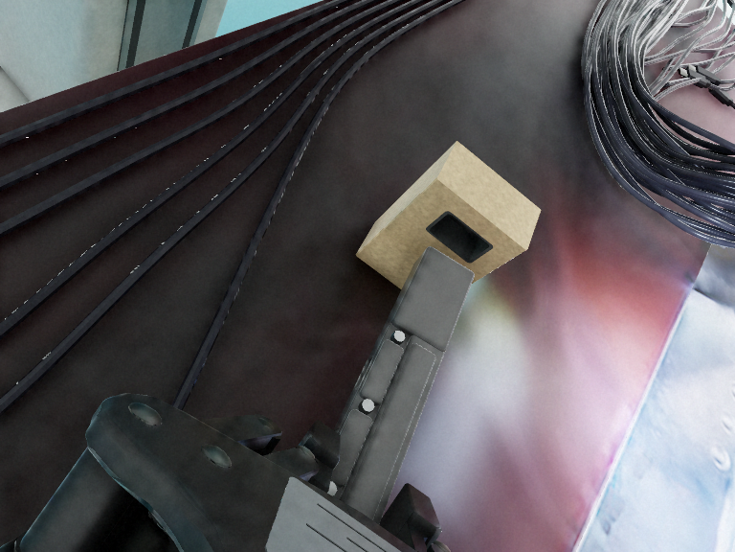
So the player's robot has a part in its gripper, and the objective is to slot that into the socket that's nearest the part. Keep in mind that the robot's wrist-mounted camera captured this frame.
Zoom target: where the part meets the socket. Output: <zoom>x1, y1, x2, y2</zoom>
<zoom>270, 110, 590, 430</zoom>
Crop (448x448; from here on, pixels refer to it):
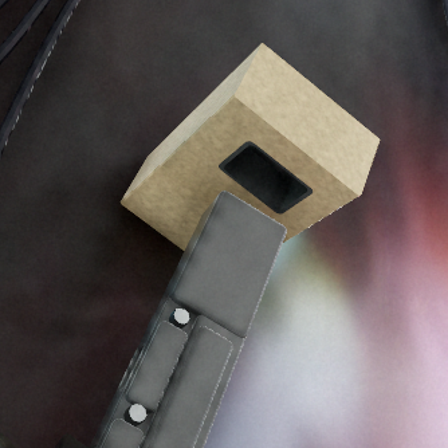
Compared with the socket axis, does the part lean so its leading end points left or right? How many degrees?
Left, 1°
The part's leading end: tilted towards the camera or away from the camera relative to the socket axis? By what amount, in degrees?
Away, 1°
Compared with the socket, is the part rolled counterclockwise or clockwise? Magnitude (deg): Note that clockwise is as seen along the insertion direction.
Counterclockwise, 8°
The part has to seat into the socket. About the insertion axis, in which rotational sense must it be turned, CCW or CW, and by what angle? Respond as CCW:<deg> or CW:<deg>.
CW:8
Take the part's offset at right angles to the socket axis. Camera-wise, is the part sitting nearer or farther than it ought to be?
nearer
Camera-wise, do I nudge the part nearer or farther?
farther
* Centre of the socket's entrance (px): x=264, y=178
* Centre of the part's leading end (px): x=245, y=219
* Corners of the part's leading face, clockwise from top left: x=223, y=186, x=290, y=227, x=265, y=251, x=202, y=213
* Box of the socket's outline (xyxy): [221, 143, 309, 211]
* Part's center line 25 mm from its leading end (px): x=210, y=300
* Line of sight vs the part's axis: 49°
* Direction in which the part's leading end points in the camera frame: [0.38, -0.70, 0.60]
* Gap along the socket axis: 15 mm
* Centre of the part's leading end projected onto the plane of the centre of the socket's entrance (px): x=264, y=176
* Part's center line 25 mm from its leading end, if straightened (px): x=208, y=300
